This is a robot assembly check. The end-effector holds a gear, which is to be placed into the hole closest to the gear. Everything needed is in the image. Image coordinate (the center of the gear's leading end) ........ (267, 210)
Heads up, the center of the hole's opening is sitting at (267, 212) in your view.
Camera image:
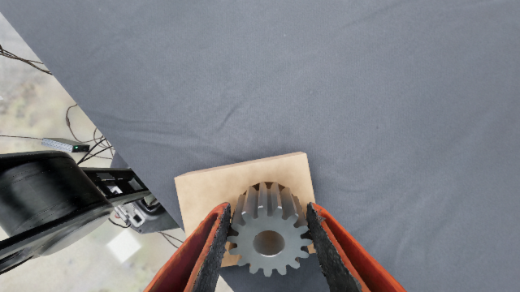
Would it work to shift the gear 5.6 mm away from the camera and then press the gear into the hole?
Not yet. Swing the gear's back end 12° towards the camera, pivoting on its leading end. Then make that move, and guide it straight in.
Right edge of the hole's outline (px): (299, 211)
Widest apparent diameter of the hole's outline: 62 px
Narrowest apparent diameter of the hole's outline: 60 px
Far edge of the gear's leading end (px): (268, 237)
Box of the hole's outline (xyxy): [237, 181, 298, 241]
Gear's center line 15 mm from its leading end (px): (268, 228)
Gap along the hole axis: 10.1 mm
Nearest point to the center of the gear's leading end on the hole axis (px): (267, 219)
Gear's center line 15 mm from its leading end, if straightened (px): (268, 222)
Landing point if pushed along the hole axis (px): (267, 204)
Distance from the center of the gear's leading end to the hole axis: 5.6 mm
